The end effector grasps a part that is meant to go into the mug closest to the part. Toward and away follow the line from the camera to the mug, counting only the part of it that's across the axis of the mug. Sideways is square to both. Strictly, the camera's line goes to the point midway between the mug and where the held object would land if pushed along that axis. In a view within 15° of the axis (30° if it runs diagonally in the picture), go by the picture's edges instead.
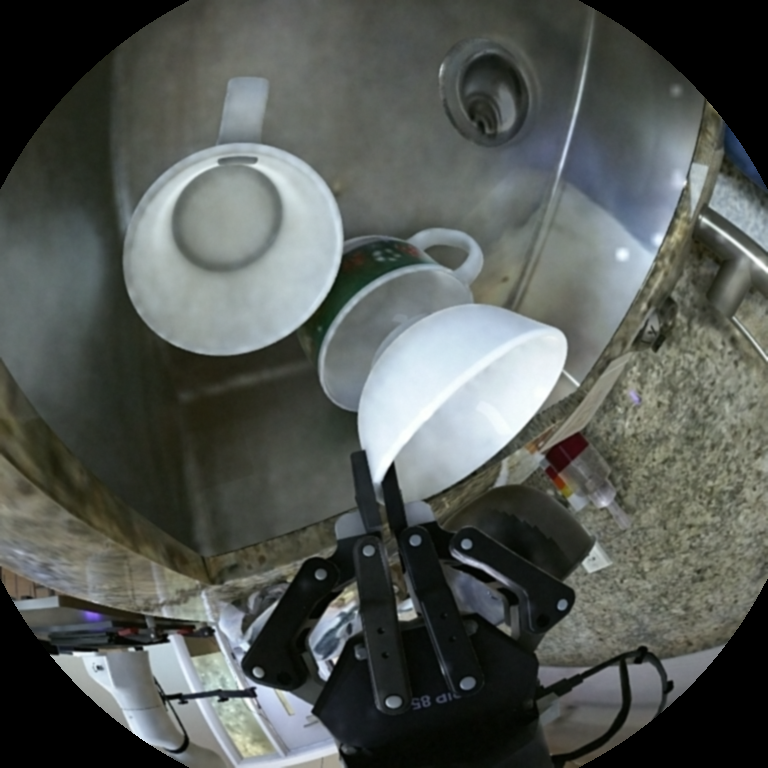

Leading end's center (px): (415, 355)
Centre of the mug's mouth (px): (406, 349)
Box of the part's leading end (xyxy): [369, 311, 454, 393]
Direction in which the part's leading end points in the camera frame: [-0.49, -0.65, 0.58]
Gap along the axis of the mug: 12.4 mm
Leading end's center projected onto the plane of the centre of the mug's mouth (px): (404, 343)
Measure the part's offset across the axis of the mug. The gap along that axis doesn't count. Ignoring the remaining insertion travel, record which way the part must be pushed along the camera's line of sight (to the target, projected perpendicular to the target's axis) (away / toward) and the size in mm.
Away, 6.0 mm
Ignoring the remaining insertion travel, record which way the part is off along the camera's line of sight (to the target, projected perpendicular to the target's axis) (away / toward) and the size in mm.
Toward, 6.0 mm
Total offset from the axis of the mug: 6.2 mm
